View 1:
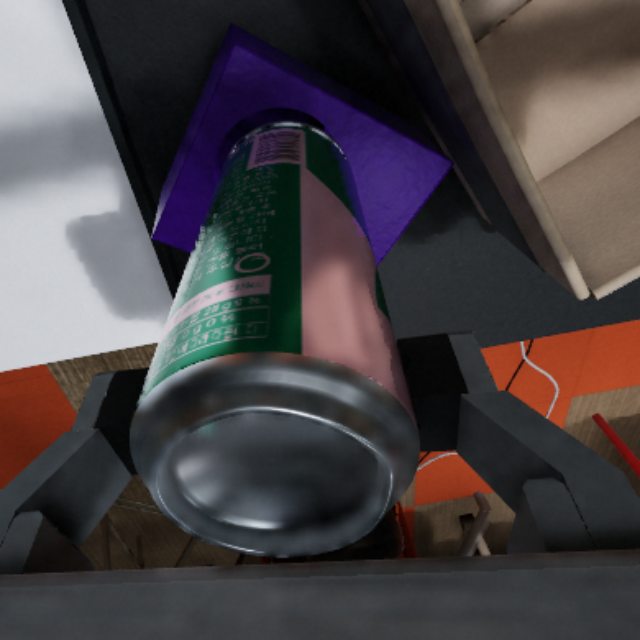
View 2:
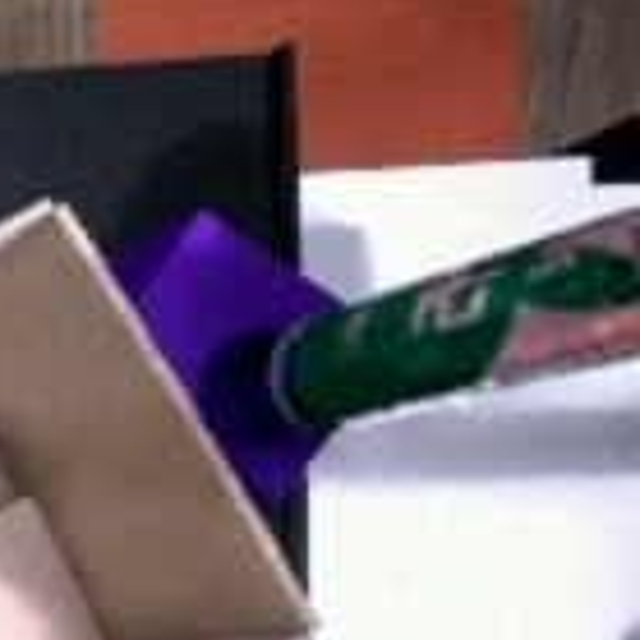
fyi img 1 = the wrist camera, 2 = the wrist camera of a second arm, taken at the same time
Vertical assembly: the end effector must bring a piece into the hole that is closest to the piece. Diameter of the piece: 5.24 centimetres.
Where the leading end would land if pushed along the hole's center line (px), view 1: (279, 164)
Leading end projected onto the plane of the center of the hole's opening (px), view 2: (257, 396)
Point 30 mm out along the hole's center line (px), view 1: (285, 202)
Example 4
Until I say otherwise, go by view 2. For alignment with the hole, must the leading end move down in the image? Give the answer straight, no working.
No
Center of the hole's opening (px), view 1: (277, 172)
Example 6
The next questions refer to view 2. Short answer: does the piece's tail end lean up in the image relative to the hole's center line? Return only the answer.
No
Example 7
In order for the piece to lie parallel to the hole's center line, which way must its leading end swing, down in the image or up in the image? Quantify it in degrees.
Down, 4.6°
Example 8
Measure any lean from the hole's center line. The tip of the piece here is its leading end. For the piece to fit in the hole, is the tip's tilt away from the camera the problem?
No
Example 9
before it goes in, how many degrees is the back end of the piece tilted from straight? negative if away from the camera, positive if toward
-6.6°
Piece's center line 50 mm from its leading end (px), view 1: (283, 249)
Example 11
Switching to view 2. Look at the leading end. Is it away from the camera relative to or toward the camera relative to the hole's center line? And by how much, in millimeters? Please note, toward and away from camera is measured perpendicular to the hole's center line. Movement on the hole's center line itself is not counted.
Toward, 2.5 mm
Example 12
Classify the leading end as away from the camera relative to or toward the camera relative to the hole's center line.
Toward
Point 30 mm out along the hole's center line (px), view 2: (340, 360)
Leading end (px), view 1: (286, 186)
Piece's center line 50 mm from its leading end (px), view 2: (494, 324)
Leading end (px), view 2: (319, 375)
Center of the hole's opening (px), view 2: (260, 389)
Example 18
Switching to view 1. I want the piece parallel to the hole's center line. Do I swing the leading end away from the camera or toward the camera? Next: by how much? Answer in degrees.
Toward, 3.3°
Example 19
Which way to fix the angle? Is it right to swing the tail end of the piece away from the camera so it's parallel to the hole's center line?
Yes
